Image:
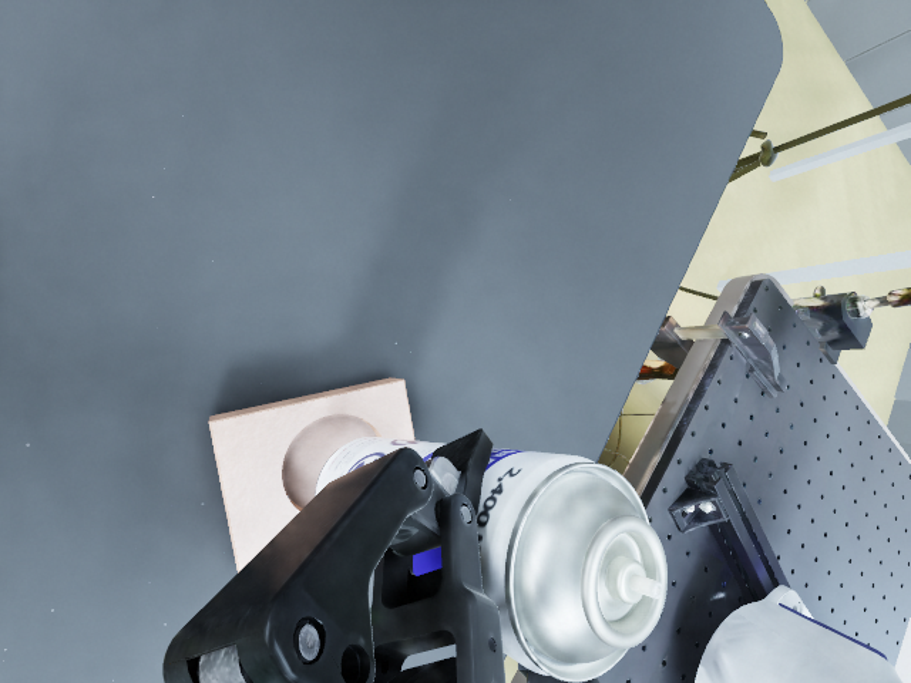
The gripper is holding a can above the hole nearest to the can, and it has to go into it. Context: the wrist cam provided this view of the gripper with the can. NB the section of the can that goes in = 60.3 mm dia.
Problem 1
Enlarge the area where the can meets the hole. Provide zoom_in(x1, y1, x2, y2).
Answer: zoom_in(160, 143, 700, 683)
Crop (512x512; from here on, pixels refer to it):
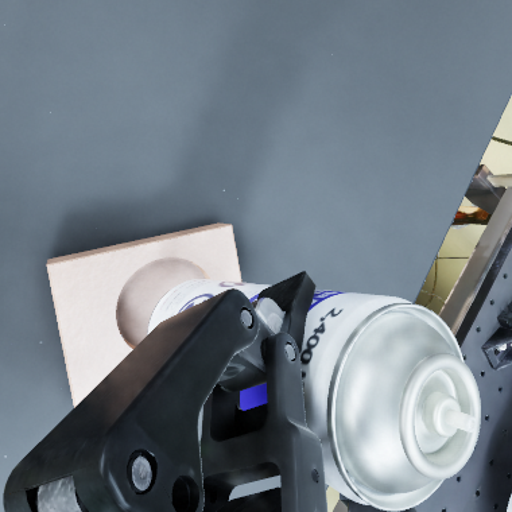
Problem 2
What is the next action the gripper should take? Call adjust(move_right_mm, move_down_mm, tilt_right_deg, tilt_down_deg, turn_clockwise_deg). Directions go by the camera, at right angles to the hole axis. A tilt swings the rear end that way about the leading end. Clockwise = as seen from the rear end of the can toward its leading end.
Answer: adjust(-9.5, -7.8, -7, 5, 0)
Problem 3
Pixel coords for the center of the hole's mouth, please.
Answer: (169, 308)
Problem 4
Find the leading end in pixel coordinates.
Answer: (194, 329)
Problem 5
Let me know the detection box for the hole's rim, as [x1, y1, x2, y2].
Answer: [115, 257, 217, 359]
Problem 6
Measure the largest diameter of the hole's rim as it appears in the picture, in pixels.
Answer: 107
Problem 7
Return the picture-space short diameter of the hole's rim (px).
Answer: 96
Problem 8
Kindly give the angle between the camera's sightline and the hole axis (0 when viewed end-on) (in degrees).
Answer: 17
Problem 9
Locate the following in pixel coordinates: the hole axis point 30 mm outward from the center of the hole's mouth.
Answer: (179, 318)
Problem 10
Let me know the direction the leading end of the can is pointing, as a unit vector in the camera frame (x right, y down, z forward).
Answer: [-0.53, 0.13, 0.84]
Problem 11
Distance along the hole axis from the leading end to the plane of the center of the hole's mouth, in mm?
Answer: Hard to tell at this size: roughly 20 to 52 mm. A closer look would settle it.
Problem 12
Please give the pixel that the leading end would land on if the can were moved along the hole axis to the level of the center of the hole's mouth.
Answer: (183, 318)
